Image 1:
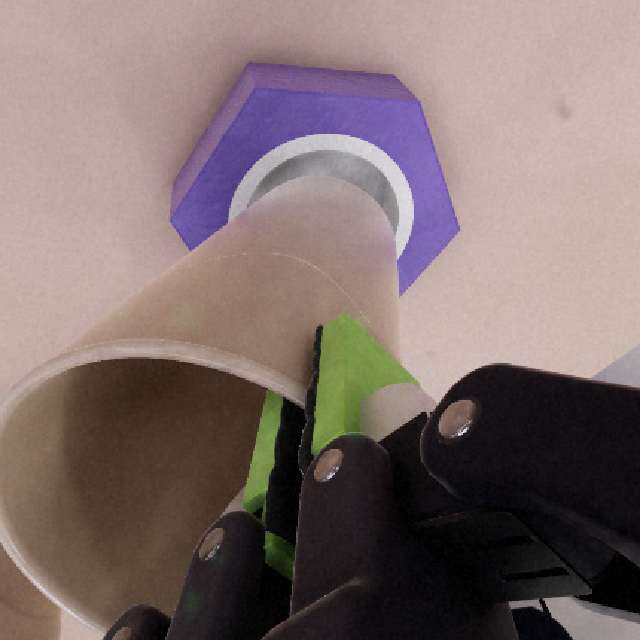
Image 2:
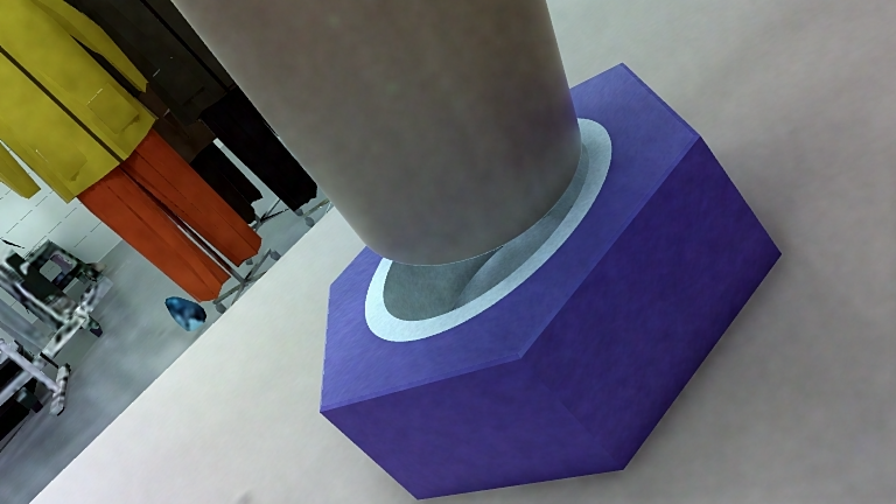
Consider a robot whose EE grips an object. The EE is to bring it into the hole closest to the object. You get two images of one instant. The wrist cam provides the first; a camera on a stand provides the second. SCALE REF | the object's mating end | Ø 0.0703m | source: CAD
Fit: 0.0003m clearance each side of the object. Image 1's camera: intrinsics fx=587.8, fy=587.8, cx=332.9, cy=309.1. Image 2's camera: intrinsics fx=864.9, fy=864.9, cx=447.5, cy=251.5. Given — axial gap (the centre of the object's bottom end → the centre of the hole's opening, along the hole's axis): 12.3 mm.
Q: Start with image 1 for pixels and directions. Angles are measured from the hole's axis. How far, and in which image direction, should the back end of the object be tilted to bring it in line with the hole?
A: 16° to the right

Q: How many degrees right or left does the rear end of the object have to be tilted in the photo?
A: 16° right.

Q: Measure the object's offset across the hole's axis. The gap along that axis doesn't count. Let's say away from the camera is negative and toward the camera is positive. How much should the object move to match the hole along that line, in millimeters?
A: +4.0 mm

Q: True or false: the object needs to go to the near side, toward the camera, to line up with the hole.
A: True

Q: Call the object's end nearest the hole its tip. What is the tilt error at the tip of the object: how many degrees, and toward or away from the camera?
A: 14° away from the camera

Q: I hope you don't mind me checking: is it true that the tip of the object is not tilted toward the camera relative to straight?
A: Yes
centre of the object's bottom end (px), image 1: [321, 249]
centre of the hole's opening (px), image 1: [323, 226]
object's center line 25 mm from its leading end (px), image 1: [310, 272]
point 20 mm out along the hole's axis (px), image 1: [330, 247]
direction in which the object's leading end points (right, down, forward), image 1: [0.15, -0.45, 0.88]
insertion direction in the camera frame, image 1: [-0.18, -0.58, 0.80]
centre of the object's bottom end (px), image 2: [465, 177]
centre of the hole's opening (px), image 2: [480, 223]
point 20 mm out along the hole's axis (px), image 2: [435, 171]
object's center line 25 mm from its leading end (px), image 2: [430, 107]
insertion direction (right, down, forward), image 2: [0.62, 0.68, 0.40]
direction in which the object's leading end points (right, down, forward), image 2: [0.37, 0.66, 0.66]
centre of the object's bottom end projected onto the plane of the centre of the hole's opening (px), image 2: [492, 208]
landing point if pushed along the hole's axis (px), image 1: [316, 236]
